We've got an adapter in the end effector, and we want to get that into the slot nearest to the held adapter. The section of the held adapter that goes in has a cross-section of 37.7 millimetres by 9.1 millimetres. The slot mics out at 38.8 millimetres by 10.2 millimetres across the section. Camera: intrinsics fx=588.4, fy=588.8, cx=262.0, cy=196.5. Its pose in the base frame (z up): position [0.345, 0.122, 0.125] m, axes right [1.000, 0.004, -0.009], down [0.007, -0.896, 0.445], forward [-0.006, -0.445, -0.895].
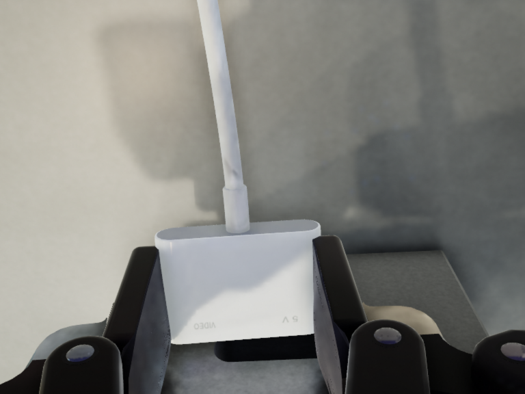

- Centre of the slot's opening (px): (293, 344)
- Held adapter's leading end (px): (243, 330)
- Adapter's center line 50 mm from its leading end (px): (232, 124)
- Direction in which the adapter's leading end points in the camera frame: [0.04, 0.96, 0.29]
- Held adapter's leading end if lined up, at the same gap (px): (292, 328)
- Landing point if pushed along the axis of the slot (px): (245, 347)
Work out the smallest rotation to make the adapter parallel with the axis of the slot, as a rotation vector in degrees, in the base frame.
[10, 0, 0]
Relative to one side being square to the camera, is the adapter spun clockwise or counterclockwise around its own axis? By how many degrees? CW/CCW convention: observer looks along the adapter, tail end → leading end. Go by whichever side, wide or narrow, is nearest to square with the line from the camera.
Counterclockwise, 1 deg
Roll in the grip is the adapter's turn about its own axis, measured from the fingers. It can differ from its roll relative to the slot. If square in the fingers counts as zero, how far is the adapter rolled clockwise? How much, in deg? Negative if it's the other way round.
-3
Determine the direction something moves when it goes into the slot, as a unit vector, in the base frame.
[0.05, -1.00, 0.00]
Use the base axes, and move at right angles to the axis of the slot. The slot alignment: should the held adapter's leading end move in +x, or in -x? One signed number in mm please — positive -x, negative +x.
-11.8
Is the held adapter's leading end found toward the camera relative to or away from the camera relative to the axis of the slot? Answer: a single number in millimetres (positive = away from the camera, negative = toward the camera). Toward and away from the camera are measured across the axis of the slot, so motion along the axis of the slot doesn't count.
0.0
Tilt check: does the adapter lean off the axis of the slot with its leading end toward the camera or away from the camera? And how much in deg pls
Toward, 10 deg
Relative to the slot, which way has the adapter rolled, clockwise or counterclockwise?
Counterclockwise
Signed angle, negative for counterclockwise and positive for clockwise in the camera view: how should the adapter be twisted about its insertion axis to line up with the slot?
4°
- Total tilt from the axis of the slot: 10 deg
